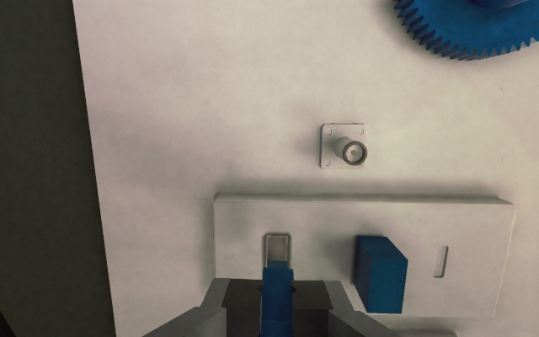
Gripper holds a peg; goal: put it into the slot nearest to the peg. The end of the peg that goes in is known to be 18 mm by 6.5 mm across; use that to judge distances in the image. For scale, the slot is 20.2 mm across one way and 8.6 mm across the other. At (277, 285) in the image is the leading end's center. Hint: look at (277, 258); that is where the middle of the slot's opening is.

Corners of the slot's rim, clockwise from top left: (266, 235), (288, 235), (287, 281), (266, 280)
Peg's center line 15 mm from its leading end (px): (277, 311)
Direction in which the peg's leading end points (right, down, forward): [0.03, -0.10, 0.99]
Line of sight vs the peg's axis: 28°
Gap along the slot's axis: 16.7 mm
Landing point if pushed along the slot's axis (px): (277, 259)

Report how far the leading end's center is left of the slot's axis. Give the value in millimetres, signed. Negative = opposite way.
-0.1

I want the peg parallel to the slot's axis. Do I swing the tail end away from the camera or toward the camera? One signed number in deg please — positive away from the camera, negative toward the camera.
7

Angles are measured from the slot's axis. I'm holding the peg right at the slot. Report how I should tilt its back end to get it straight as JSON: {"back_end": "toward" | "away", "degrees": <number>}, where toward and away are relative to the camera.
{"back_end": "away", "degrees": 7}

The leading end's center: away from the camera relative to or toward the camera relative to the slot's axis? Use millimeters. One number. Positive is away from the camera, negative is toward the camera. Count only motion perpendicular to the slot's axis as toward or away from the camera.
0.0
